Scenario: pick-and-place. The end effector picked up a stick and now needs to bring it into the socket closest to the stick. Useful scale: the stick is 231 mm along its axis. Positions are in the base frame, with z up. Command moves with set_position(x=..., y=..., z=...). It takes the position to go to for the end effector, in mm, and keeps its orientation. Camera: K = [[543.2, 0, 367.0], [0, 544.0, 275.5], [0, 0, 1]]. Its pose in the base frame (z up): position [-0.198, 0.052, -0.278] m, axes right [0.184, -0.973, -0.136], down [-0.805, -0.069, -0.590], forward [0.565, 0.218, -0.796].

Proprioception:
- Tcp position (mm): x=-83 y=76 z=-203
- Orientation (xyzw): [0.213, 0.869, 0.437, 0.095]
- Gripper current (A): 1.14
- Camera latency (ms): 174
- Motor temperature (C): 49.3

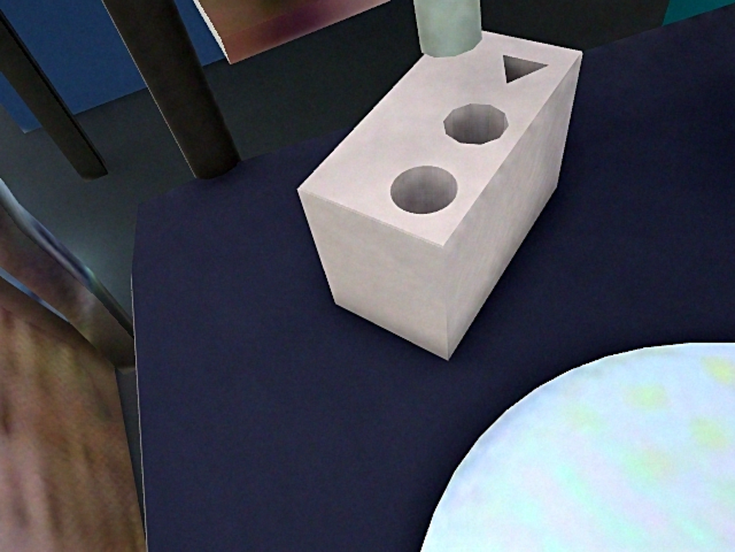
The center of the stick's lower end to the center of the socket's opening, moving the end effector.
set_position(x=-82, y=71, z=-224)
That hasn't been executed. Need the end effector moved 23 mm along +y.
set_position(x=-83, y=99, z=-203)
